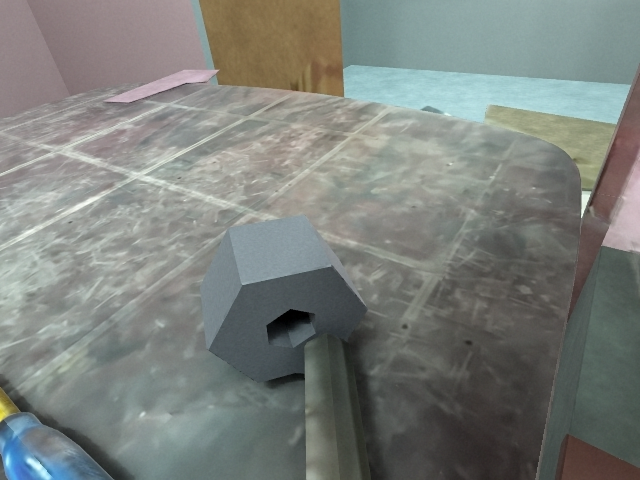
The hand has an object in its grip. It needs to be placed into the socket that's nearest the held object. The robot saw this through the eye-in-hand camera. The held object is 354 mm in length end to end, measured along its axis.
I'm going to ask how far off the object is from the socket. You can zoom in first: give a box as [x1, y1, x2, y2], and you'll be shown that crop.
[240, 240, 450, 450]
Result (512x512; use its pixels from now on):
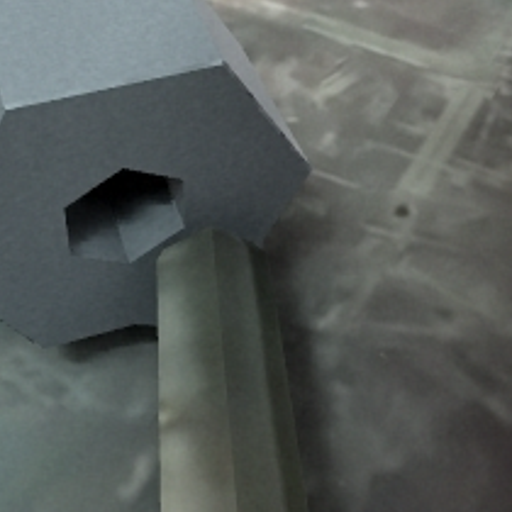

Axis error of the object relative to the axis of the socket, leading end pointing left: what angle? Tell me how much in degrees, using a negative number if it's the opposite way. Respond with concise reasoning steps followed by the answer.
Leading end at (211, 268)
30 mm back along its center line: (223, 409)
If it were straight, that would be at (273, 417)
The difference has a component of 43.7 px left
At about 6.57 px/mm, that's 43.7 / 6.57 = 6.7 mm
Its back end leans asin(6.7 / 30) = 13° that way, so its leading end points right
Answer: -13

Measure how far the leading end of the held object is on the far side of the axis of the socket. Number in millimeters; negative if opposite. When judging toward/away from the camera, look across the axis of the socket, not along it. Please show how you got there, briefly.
Leading end at (211, 268), socket at (126, 217)
Gap along the axis ≈ 3.2 mm
Pushed straight in, it lands at (206, 255)
Its miss has a component of 64.8 px to the far side
Scale that way ≈ 3.68 px/mm
Offset = 64.8 / 3.68 = 17.6 mm
Answer: 17.6

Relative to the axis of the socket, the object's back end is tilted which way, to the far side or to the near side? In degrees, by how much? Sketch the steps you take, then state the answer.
If it were straight, the object would be seen about 54° from end-on
It's seen about 43° from end-on
Its back end leans 54 - 43 = 11° to the near side, so its leading end points to the far side
Answer: 11 deg to the near side
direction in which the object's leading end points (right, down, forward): [-0.05, -0.46, 0.88]
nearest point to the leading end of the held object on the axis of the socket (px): (131, 231)
